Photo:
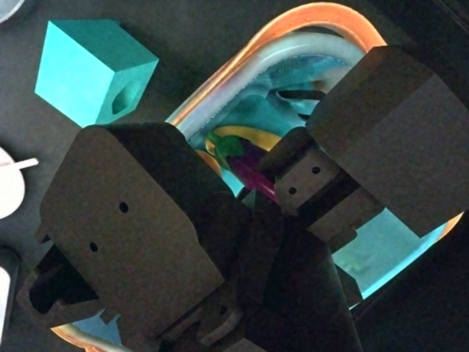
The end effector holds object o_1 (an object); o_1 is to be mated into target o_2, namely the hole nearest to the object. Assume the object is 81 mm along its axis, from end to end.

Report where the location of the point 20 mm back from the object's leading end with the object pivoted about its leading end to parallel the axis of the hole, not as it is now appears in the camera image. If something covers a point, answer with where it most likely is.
[230, 151]
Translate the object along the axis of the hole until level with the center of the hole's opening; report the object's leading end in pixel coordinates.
[139, 80]
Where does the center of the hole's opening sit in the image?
[126, 96]
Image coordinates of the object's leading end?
[208, 134]
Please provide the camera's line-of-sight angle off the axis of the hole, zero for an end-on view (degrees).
70.8
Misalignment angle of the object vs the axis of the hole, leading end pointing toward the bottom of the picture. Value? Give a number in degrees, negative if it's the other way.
2.9
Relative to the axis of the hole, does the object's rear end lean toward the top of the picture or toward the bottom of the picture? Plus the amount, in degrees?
2.9° up
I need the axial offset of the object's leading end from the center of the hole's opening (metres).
0.0598
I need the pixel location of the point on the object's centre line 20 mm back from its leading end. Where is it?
[230, 150]
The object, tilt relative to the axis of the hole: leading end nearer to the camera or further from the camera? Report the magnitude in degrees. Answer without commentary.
1.0° further
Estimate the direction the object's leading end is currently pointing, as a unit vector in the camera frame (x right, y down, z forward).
[-0.81, -0.57, -0.12]
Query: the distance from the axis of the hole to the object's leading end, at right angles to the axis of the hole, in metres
0.0150
